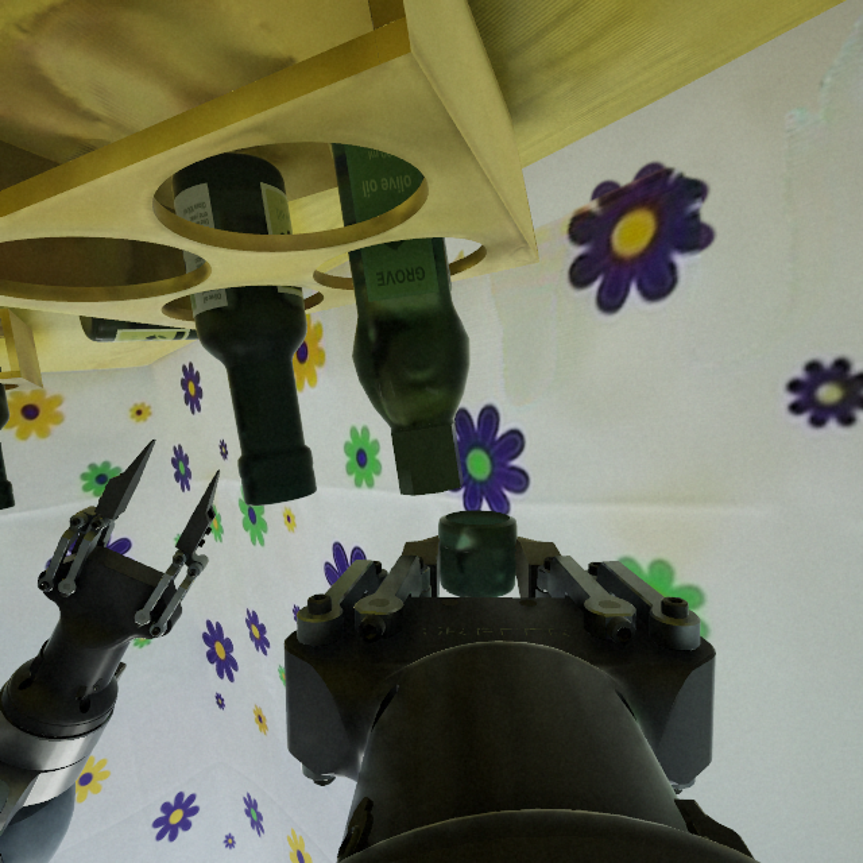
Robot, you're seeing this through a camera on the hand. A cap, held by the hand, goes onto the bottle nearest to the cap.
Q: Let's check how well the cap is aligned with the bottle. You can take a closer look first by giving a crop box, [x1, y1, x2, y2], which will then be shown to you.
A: [350, 430, 580, 660]
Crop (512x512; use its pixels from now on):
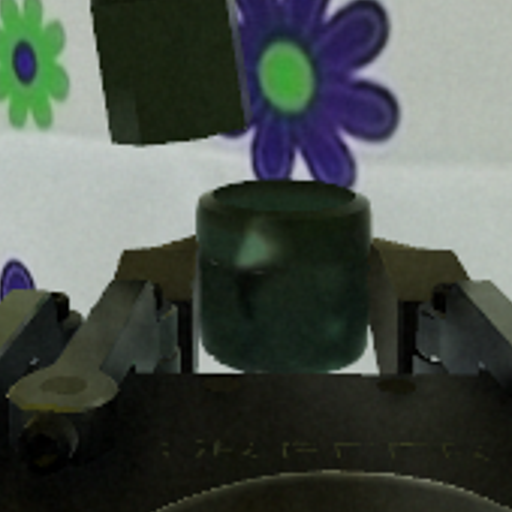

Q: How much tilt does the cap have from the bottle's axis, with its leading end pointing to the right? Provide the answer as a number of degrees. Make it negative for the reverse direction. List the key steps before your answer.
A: Leading end at x=283, y=194
20 mm back along its center line: x=283, y=302
If it were straight, that would be at x=299, y=301
The difference has a component of 15.7 px to the left
At about 5.5 px/mm, that's 15.7 / 5.5 = 2.9 mm
Its back end leans asin(2.9 / 20) = 8° that way, so its leading end points to the right
So: 8
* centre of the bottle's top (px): x=183, y=130
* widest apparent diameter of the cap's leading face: 173 px
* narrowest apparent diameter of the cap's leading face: 39 px
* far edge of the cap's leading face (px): x=277, y=176
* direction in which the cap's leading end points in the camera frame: [-0.01, -1.00, -0.07]
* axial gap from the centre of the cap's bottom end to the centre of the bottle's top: 13.9 mm
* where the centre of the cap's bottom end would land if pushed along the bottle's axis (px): x=272, y=118
